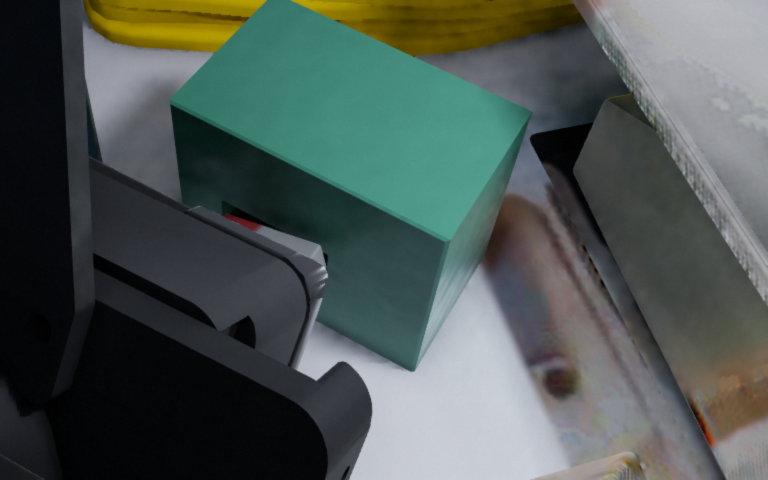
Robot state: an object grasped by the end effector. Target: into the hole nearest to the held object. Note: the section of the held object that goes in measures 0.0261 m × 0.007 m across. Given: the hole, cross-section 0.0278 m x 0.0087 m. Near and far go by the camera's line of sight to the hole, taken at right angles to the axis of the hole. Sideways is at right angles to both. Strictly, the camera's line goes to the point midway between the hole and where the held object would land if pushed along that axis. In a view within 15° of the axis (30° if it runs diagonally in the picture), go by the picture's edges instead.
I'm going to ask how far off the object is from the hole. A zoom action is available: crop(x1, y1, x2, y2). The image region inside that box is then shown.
crop(170, 150, 380, 360)
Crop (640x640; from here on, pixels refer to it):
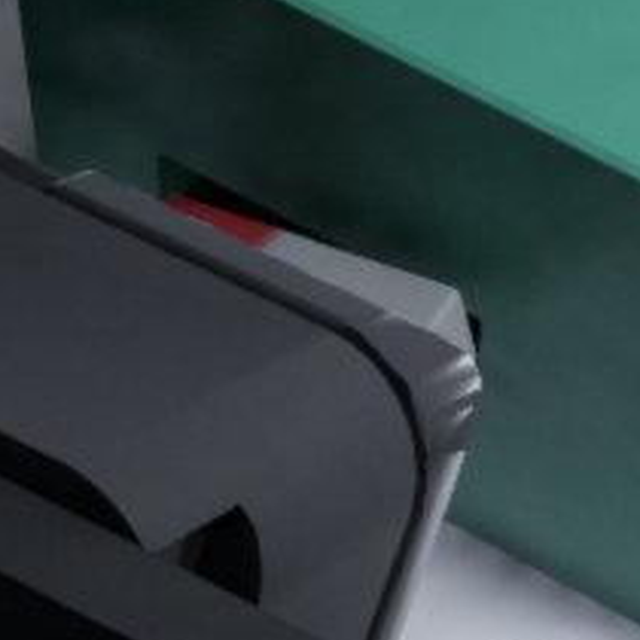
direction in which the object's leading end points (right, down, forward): [0.49, -0.68, 0.55]
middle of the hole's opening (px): [316, 268]
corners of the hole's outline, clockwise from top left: [156, 151], [481, 320], [475, 385], [161, 220]

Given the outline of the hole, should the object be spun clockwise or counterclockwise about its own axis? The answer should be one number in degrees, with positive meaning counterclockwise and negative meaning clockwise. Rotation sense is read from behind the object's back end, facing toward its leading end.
-16

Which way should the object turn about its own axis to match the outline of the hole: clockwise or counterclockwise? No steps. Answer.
clockwise

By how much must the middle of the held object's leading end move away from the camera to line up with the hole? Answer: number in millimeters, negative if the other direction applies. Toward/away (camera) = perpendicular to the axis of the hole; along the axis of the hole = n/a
5.4
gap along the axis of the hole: 2.8 mm
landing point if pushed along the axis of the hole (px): [344, 244]

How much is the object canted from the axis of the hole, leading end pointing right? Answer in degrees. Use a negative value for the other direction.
1
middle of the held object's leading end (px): [323, 271]
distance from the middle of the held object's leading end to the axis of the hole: 5.5 mm
